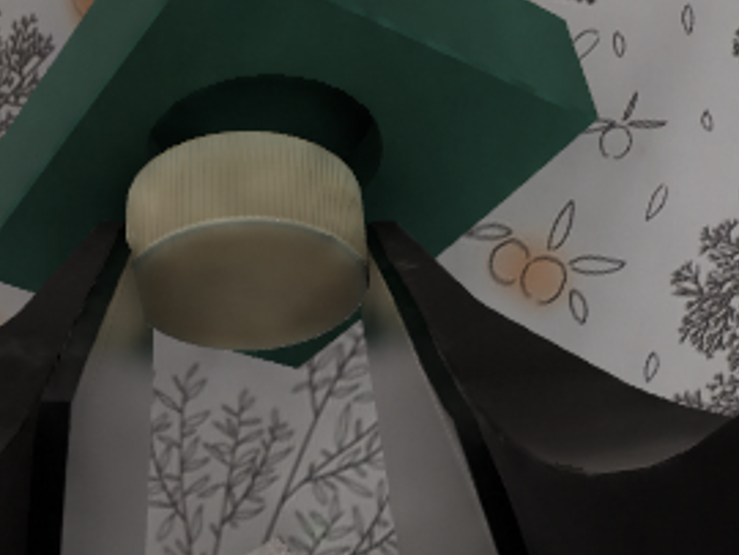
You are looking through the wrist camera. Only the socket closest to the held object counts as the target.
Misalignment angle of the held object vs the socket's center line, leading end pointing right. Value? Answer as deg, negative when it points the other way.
0.7
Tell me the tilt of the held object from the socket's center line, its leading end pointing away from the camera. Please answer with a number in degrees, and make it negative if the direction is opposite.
-0.3
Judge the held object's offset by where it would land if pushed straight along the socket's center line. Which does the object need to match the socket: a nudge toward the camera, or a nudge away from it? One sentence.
It needs a nudge toward the camera.
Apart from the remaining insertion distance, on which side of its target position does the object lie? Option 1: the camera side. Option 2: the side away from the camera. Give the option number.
2
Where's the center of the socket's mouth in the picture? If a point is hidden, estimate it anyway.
[263, 158]
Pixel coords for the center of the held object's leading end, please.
[244, 207]
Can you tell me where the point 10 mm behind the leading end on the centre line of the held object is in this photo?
[246, 270]
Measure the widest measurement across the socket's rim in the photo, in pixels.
238
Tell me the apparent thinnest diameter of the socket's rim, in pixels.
154
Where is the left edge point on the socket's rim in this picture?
[144, 164]
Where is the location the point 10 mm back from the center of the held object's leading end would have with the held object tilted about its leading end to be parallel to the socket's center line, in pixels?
[247, 269]
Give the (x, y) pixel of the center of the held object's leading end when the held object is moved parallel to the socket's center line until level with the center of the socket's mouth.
[243, 180]
